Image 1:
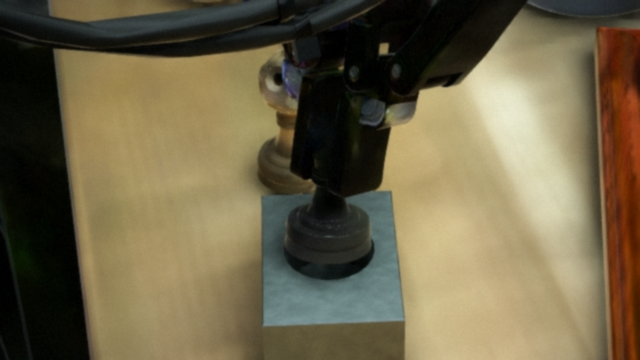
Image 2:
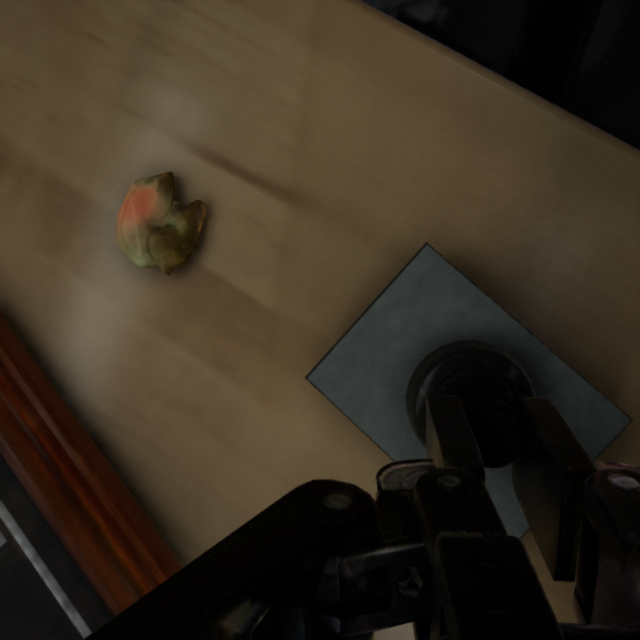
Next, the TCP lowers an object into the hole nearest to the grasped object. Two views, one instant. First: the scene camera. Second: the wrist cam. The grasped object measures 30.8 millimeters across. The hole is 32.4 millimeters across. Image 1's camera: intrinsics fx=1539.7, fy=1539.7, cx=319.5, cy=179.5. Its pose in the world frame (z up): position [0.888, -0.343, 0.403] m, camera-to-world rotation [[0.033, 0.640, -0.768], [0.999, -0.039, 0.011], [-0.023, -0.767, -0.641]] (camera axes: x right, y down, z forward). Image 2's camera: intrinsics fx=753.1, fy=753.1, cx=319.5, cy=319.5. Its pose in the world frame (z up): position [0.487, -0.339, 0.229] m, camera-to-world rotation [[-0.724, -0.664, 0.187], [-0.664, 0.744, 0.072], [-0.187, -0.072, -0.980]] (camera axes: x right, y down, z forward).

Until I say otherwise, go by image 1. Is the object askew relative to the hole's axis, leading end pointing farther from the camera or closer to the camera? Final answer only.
closer

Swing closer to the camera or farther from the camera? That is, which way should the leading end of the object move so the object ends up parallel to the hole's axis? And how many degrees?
farther, 14°

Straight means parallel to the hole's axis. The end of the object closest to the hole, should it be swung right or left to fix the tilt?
It should be swung right.

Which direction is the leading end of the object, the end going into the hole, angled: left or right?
left

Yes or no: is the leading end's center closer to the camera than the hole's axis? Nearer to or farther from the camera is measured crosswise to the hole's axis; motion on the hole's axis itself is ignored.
yes

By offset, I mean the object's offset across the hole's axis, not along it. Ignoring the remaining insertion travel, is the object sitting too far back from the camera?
No.
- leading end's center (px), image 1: (328, 243)
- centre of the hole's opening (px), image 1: (329, 248)
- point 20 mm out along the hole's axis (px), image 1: (328, 206)
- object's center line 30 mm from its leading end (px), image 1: (329, 167)
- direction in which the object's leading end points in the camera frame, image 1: [-0.02, 0.90, 0.43]
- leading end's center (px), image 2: (467, 400)
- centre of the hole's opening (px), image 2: (471, 405)
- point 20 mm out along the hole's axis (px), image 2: (471, 408)
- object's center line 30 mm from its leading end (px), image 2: (490, 433)
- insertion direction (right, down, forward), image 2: [0.19, 0.07, 0.98]
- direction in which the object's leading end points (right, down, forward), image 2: [0.03, -0.13, 0.99]
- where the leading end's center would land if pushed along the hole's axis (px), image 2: (467, 399)
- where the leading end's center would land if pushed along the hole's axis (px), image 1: (328, 251)
